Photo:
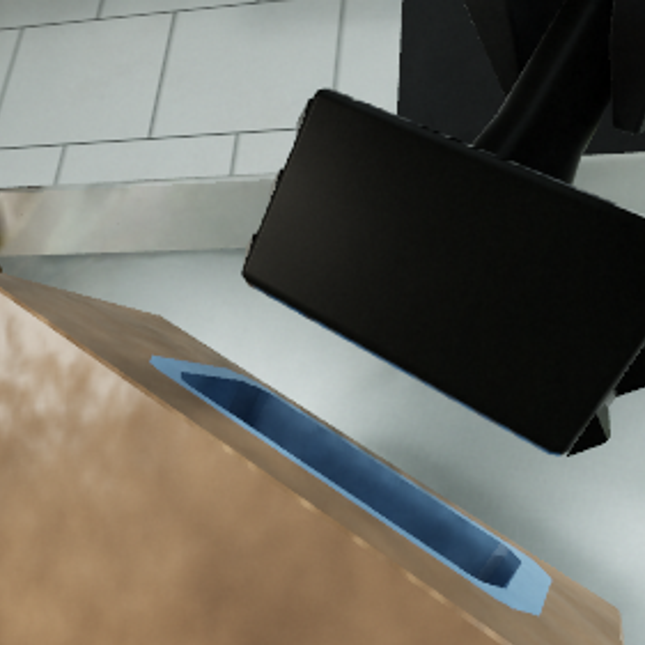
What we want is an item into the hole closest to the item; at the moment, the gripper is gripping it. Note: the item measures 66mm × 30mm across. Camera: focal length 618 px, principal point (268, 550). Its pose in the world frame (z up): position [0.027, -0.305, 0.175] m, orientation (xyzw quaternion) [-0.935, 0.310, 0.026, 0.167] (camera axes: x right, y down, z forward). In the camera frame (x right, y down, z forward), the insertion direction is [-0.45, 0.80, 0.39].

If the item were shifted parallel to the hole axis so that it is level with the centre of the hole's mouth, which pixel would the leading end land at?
(352, 465)
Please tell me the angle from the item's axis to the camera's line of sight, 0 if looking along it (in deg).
86
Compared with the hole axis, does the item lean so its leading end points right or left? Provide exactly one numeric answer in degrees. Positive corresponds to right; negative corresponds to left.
1
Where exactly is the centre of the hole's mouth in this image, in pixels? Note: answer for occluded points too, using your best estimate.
(350, 466)
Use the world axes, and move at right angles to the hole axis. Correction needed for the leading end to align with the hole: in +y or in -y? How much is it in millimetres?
0.5 mm -y
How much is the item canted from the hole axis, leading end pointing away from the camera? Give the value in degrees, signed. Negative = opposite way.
1
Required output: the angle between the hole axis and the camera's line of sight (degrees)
77
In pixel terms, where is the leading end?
(408, 369)
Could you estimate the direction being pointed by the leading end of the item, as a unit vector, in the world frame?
[-0.80, -0.23, -0.56]
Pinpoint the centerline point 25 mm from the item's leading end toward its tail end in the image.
(491, 220)
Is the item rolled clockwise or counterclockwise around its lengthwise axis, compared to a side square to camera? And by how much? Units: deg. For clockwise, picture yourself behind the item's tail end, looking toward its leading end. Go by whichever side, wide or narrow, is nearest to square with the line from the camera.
17° clockwise
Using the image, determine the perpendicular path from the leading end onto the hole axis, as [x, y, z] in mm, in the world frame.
[-0.9, -0.5, 1.5]
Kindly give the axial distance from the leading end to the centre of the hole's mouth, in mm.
19.3
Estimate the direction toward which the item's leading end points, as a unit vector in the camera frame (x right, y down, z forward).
[-0.43, 0.81, 0.40]
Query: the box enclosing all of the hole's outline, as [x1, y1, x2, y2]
[165, 369, 524, 596]
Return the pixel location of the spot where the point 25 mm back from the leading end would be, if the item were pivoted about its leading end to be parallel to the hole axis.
(494, 222)
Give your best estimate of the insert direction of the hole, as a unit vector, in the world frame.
[-0.81, -0.22, -0.54]
